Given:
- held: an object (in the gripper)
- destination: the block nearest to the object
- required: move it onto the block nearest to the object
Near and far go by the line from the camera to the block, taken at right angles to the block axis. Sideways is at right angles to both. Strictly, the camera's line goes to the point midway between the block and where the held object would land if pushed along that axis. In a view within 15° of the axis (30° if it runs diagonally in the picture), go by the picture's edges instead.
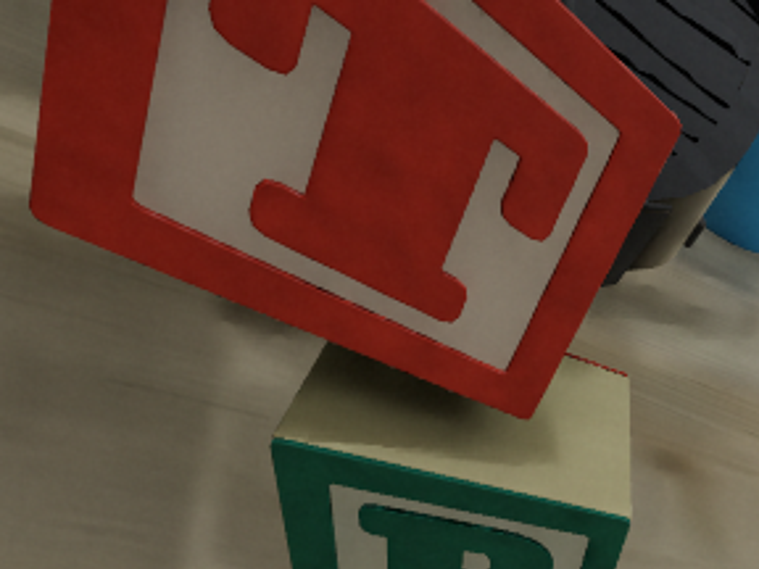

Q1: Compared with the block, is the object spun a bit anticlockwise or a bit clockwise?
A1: anticlockwise
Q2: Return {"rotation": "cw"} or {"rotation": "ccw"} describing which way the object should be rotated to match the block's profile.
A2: {"rotation": "cw"}
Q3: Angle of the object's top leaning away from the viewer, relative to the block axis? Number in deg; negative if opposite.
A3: +9
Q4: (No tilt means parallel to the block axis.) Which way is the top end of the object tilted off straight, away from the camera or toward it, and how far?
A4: Away from the camera, 9 degrees
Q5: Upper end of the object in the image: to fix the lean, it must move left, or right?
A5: left
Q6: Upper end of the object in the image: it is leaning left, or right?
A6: right
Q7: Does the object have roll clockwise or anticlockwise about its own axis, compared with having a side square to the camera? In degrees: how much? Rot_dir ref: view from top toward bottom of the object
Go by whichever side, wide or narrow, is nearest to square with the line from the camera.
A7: 6° anticlockwise
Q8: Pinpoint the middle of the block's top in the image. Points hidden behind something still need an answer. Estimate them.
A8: (494, 398)
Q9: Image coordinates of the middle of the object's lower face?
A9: (334, 270)
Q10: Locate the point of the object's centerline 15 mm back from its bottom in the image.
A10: (389, 104)
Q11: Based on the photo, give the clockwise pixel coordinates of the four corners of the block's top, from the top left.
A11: (359, 278), (631, 373), (633, 523), (264, 439)
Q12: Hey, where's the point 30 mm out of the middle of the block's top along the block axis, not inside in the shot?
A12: (532, 65)
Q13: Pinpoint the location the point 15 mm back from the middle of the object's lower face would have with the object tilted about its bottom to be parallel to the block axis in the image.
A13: (319, 73)
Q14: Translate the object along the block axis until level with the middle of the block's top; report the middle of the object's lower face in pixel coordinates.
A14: (339, 341)
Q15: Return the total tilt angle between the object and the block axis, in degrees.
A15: 18
